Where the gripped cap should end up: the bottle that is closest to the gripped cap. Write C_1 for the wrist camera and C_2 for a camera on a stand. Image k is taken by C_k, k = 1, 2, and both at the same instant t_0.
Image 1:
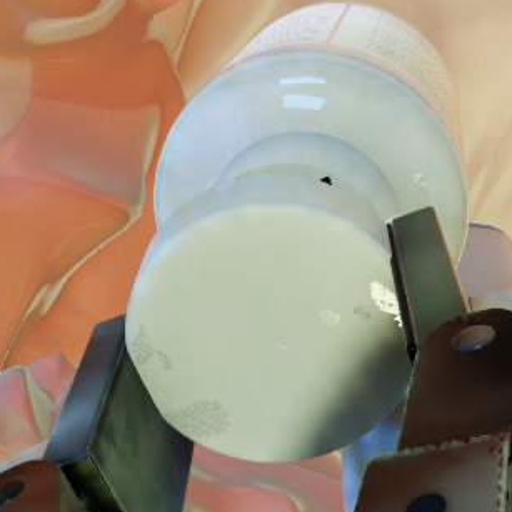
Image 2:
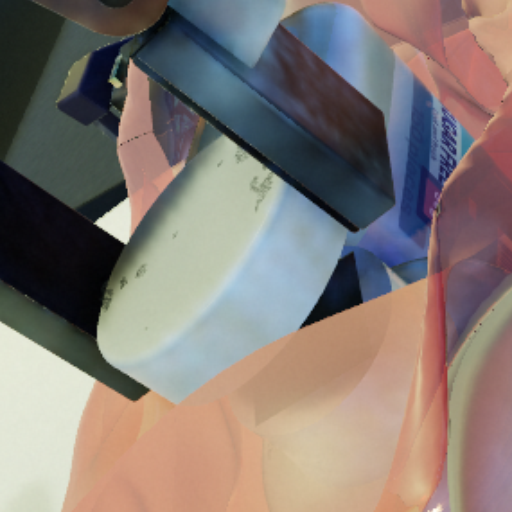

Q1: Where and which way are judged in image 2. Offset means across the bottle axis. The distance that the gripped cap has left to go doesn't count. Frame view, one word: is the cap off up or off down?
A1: up

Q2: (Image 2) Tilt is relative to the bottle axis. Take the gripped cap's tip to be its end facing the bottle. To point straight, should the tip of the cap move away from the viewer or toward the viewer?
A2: away

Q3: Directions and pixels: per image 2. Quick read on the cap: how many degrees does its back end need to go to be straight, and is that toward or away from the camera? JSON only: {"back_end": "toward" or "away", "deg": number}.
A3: {"back_end": "toward", "deg": 7}

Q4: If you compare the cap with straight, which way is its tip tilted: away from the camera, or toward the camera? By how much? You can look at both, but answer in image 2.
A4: Toward the camera, 7 degrees
